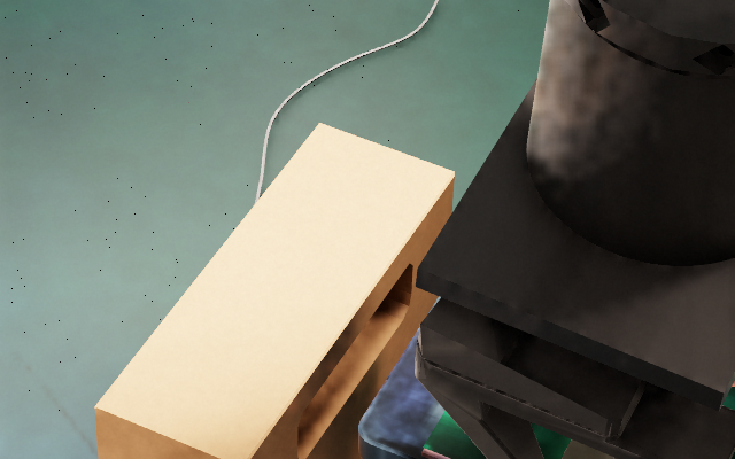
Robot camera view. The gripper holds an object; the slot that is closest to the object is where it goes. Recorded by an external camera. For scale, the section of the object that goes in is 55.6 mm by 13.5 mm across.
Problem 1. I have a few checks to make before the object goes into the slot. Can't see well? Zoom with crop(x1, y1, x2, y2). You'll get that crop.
crop(180, 89, 550, 459)
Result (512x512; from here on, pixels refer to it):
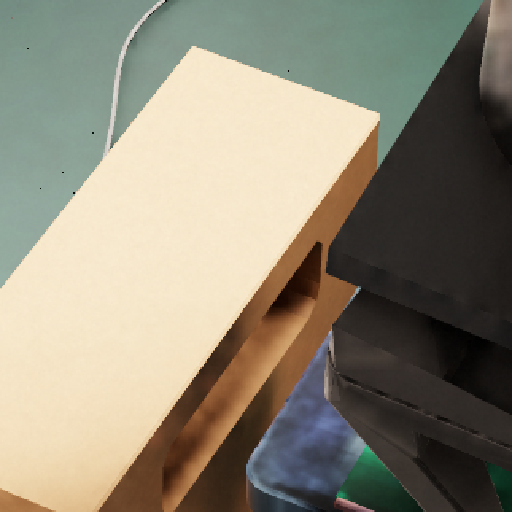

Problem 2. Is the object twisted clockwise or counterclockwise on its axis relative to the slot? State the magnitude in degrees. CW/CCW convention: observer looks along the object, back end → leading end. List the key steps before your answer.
Across its leading end, its midline runs from (239, 490) to (371, 283)
Matched to the slot, that would run from (240, 485) to (370, 289)
So it's rolled about 3° counterclockwise
Answer: 3° counterclockwise

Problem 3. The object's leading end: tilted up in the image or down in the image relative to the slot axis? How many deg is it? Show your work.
Leading end at (307, 384)
10 mm back along its center line: (359, 404)
If it were straight, that would be at (359, 404)
The difference has a component of 0.4 px up in the image
At about 5.81 px/mm, that's 0.4 / 5.81 = 0.1 mm
Its back end leans asin(0.1 / 10) = 1° that way, so its leading end points down in the image
Answer: 1° down

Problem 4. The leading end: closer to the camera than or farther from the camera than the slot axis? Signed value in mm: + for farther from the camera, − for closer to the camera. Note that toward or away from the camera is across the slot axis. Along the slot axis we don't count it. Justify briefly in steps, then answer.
Leading end at (307, 384), slot at (244, 377)
Gap along the axis ≈ 11.6 mm
Pushed straight in, it lands at (247, 361)
Its miss has a component of 2.7 px closer to the camera
Scale that way ≈ 1.7 px/mm
Offset = 2.7 / 1.7 = 1.6 mm
Answer: -1.6

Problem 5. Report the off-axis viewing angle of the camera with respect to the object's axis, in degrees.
74

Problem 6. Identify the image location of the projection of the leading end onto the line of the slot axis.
(303, 400)

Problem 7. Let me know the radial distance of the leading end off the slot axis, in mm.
3.3
